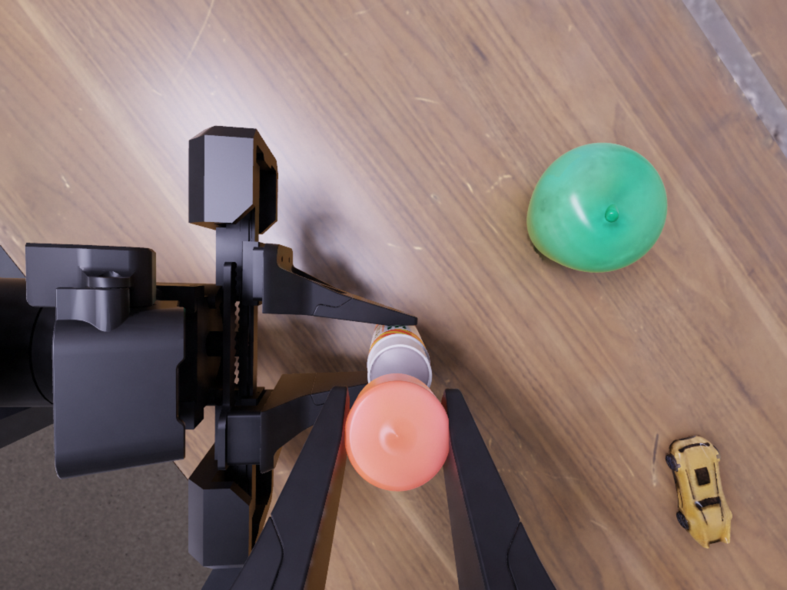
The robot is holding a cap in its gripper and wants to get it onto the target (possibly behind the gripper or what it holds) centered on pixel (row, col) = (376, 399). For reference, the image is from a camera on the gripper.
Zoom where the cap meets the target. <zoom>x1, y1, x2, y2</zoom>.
<zoom>270, 280, 510, 520</zoom>
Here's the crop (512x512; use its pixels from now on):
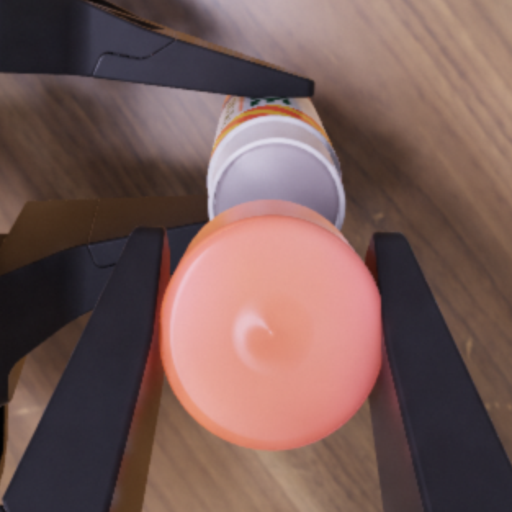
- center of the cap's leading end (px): (269, 295)
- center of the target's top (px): (276, 206)
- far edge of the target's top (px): (282, 273)
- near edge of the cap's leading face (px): (261, 199)
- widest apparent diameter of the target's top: 138 px
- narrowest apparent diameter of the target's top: 133 px
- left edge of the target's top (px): (207, 212)
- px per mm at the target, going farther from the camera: 5.5
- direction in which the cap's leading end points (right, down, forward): [-0.01, 0.12, 0.99]
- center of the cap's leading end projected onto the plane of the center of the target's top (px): (265, 234)
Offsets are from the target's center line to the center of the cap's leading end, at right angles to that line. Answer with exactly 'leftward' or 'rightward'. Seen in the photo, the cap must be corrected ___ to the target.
rightward
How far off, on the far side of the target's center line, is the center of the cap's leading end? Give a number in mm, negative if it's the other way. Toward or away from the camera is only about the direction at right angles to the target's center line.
4.9
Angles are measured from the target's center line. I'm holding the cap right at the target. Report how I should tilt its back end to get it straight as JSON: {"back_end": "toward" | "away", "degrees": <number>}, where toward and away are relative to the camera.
{"back_end": "away", "degrees": 11.2}
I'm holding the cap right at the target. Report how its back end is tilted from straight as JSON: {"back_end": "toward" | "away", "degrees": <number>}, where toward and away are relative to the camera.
{"back_end": "toward", "degrees": 11.2}
